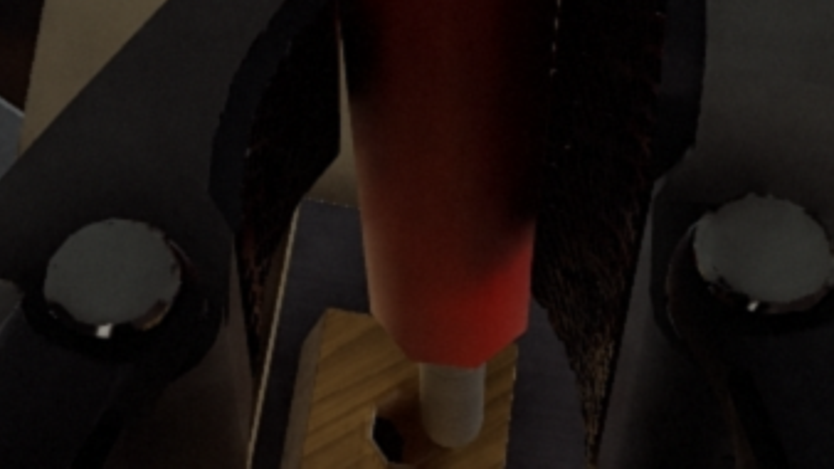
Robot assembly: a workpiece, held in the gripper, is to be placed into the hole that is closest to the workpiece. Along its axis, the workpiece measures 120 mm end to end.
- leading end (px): [452, 418]
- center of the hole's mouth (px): [409, 427]
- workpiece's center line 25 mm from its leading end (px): [451, 346]
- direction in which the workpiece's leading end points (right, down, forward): [0.03, 0.63, 0.78]
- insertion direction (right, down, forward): [-0.17, 0.41, 0.89]
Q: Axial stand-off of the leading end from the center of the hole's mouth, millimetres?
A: Unclear from nearly end-on: probably 0 to 18 mm. A look from the side would settle it.
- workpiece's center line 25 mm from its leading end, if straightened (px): [493, 396]
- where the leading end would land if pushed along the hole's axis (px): [433, 428]
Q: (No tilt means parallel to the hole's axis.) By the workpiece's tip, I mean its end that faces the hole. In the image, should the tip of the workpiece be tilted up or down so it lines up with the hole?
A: up
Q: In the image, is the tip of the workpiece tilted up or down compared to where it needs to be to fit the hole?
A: down
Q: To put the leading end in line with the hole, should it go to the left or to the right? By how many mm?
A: left, 4 mm
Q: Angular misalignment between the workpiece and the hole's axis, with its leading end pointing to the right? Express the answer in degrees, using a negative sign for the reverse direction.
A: 11.3
